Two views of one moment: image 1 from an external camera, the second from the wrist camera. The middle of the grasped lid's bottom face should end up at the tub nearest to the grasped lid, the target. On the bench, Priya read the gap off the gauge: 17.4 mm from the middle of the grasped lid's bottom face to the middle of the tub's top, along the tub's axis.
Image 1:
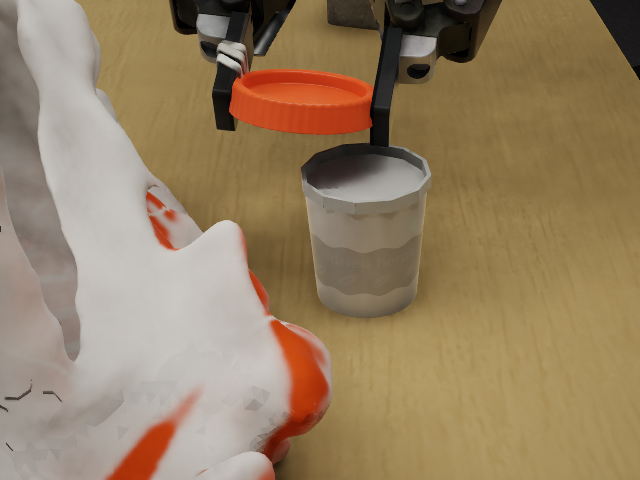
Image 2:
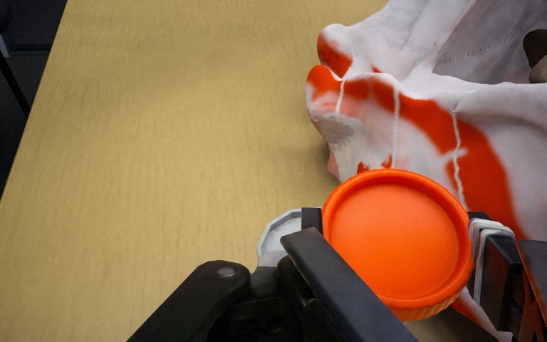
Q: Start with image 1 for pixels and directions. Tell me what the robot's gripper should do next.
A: Swing the grasped lid's upper end 6° left and 10° toward the camera, pivoting on its bottom. Move the grasped lid 21.1 mm right and 10.7 mm toward the camera. Then push it straight on.
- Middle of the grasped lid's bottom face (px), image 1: (302, 114)
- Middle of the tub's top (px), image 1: (365, 171)
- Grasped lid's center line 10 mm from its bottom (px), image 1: (305, 86)
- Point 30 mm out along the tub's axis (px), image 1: (364, 91)
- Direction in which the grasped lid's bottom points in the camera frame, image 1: [-0.08, 0.93, 0.35]
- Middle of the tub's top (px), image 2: (318, 252)
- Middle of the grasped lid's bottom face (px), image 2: (391, 245)
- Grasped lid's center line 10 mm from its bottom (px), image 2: (396, 231)
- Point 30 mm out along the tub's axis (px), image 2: (329, 199)
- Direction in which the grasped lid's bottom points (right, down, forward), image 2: [0.03, 0.56, 0.83]
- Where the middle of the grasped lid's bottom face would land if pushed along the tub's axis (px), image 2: (380, 274)
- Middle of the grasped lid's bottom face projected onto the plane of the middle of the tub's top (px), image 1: (304, 158)

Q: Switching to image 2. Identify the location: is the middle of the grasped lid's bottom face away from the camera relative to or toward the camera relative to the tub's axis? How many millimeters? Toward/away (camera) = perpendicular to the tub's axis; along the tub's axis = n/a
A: Toward, 0.5 mm
